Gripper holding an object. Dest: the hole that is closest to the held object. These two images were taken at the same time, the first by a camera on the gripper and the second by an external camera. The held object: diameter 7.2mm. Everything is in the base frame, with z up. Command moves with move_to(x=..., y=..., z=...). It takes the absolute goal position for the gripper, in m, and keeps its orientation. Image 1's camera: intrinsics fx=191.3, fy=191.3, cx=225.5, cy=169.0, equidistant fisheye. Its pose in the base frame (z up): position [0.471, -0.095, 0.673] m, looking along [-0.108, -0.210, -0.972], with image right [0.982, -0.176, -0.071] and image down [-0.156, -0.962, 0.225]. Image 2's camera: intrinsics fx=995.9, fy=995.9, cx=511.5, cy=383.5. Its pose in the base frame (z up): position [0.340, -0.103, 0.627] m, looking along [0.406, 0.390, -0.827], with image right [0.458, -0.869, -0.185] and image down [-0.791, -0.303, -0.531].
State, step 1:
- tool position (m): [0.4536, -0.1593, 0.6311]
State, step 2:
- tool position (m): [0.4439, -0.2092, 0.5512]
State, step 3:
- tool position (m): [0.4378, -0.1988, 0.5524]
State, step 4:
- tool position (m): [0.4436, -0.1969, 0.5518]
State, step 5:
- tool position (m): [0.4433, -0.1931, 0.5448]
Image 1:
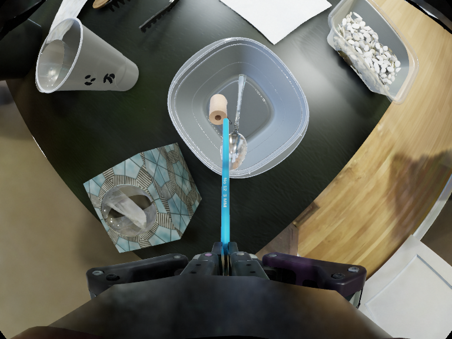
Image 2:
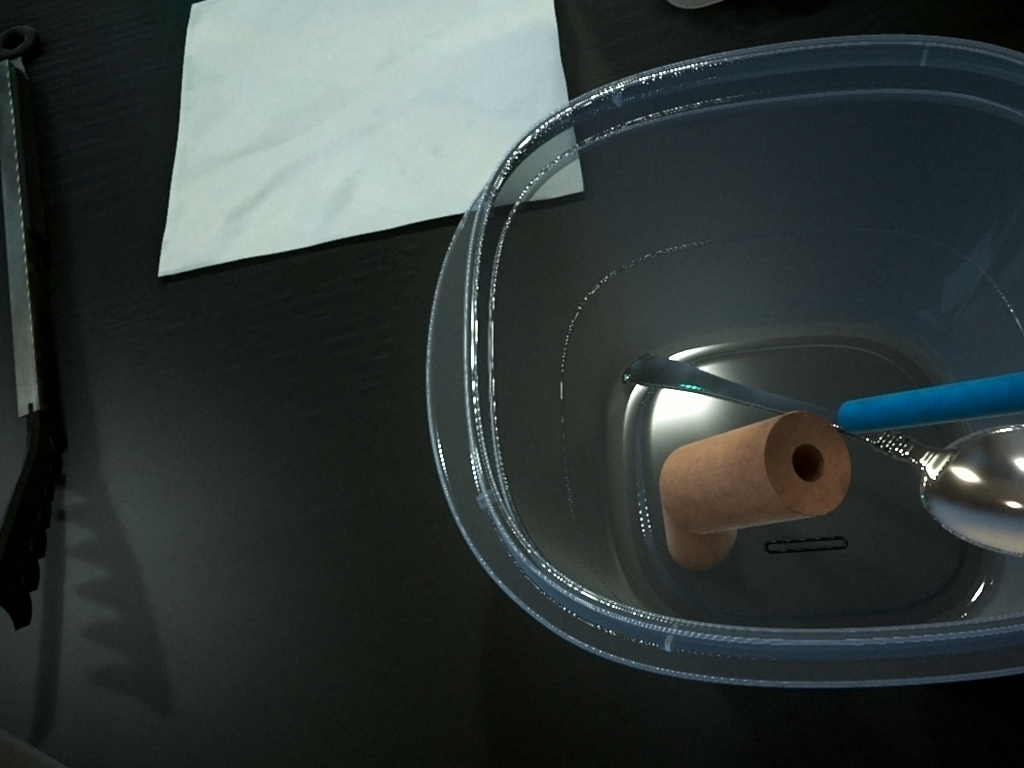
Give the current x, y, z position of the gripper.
[0.4433, -0.1931, 0.5448]

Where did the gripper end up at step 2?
[0.4439, -0.2092, 0.5512]

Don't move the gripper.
move_to(x=0.4433, y=-0.1931, z=0.5448)
